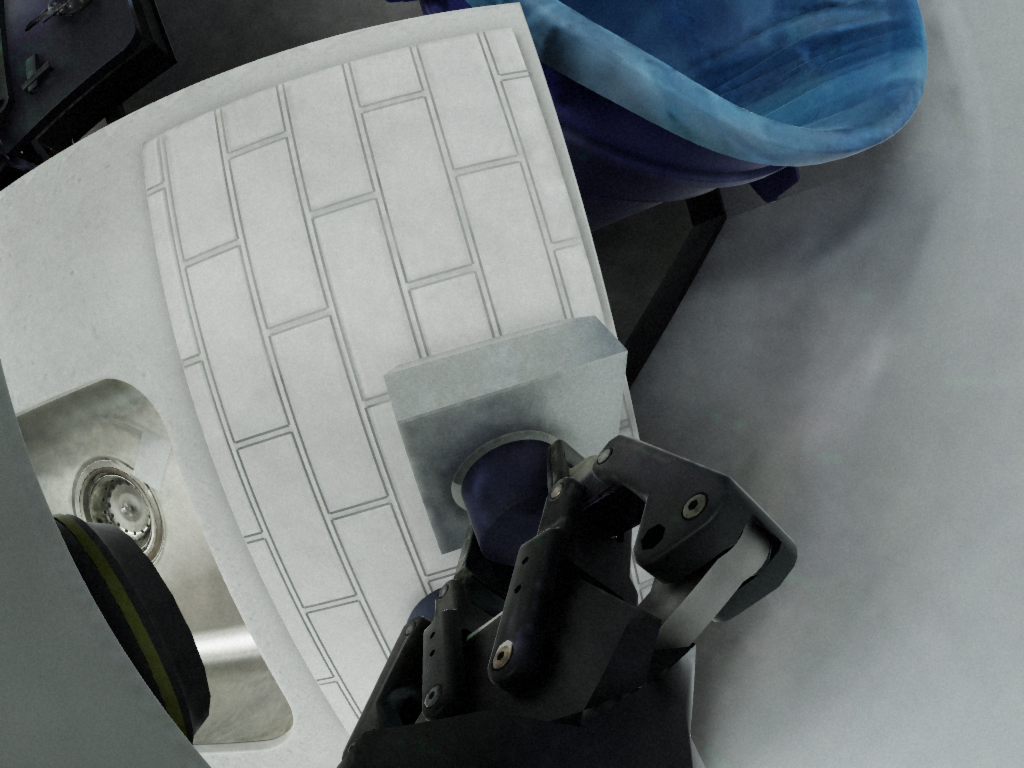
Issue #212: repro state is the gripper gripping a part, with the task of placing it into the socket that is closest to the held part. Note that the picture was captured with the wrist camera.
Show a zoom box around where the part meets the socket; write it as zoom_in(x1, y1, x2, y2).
zoom_in(400, 350, 630, 580)
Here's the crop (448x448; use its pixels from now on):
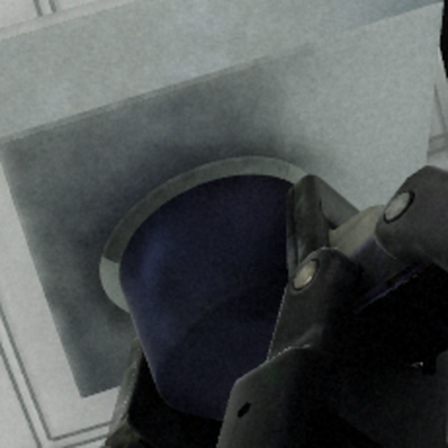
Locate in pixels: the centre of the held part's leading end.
(219, 250)
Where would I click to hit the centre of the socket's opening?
(213, 244)
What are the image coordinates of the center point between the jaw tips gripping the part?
(255, 283)
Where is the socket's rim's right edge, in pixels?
(317, 191)
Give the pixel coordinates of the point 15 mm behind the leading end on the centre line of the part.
(245, 305)
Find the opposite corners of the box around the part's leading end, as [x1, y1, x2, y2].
[117, 171, 316, 319]
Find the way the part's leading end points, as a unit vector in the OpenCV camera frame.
[-0.32, -0.58, 0.75]
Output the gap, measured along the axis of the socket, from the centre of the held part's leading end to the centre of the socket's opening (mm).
1
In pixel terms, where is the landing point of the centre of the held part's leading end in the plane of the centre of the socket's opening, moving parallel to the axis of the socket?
(217, 245)
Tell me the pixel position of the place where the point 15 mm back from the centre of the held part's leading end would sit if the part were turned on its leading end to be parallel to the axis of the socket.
(247, 306)
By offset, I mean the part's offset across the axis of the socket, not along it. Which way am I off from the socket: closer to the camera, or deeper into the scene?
Deeper into the scene.
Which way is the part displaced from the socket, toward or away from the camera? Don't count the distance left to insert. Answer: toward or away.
away
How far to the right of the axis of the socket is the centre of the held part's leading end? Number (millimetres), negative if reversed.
1
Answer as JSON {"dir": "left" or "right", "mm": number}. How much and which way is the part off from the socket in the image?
{"dir": "right", "mm": 1}
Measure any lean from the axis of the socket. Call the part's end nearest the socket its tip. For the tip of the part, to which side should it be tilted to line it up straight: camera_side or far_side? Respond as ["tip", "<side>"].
["tip", "camera_side"]
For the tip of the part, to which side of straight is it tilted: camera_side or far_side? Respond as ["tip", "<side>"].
["tip", "far_side"]
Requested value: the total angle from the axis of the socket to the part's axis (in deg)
3
